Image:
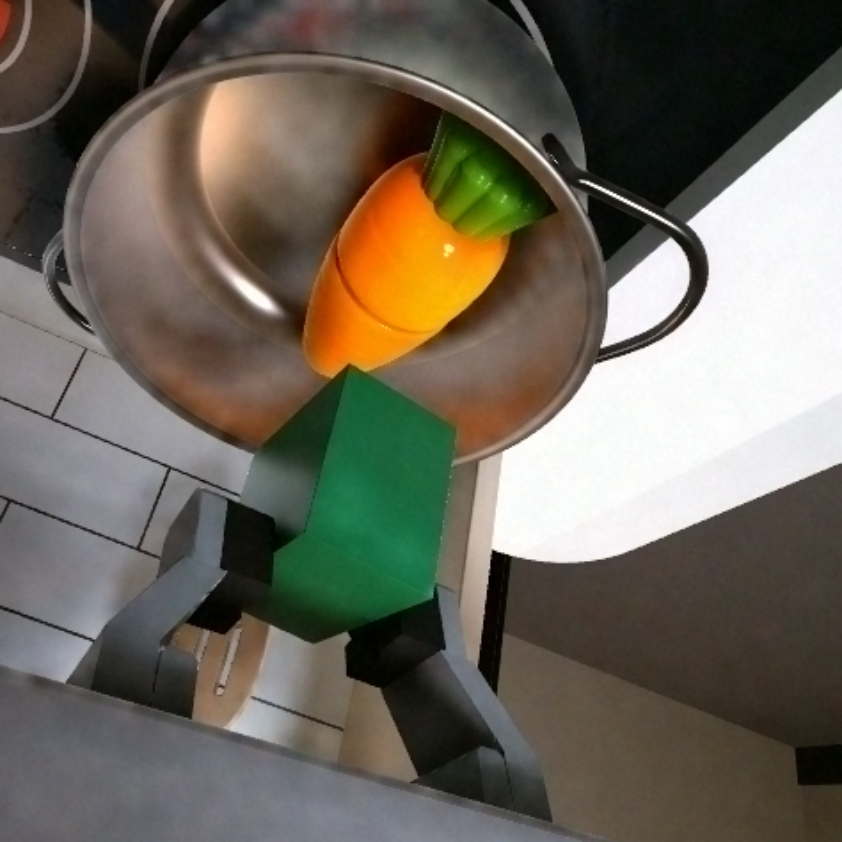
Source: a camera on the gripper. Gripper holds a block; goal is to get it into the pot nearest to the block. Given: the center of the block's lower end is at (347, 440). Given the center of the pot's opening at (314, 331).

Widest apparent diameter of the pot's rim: 526 px
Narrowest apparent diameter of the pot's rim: 384 px
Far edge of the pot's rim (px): (286, 461)
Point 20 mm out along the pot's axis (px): (294, 399)
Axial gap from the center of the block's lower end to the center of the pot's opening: 28 mm
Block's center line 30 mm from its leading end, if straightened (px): (316, 567)
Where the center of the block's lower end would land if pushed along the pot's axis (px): (372, 343)

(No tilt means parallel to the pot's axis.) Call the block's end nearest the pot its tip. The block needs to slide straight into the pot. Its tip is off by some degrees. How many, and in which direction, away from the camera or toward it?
3 degrees, away from the camera.

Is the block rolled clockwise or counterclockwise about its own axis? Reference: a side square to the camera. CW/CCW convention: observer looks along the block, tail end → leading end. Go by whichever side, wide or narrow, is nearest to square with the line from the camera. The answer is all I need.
Clockwise
